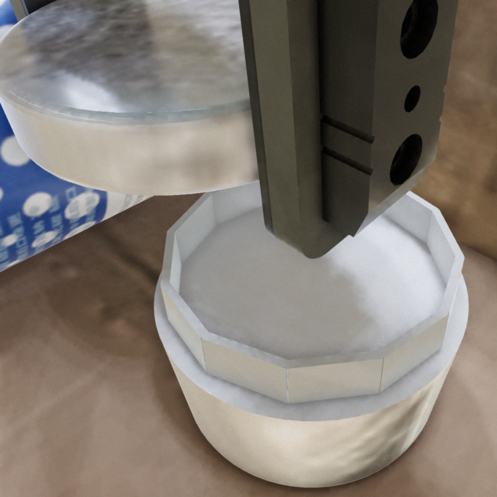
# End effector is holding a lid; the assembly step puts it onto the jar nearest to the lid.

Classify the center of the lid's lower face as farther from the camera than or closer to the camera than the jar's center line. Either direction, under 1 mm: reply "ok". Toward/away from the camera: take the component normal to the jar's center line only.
Farther
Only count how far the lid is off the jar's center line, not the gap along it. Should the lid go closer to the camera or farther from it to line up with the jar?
Closer
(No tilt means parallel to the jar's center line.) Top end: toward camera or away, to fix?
away
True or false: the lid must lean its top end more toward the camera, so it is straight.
False
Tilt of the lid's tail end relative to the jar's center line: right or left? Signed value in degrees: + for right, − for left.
-2
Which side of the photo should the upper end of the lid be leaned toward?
The right.
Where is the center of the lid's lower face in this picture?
(200, 91)
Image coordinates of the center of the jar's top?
(311, 243)
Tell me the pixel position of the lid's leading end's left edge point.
(24, 106)
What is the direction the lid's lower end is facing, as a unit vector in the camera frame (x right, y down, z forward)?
[0.04, 0.77, 0.64]
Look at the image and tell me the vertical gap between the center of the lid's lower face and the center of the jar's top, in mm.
22 mm
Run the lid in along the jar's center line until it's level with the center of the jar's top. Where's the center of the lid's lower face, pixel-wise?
(213, 197)
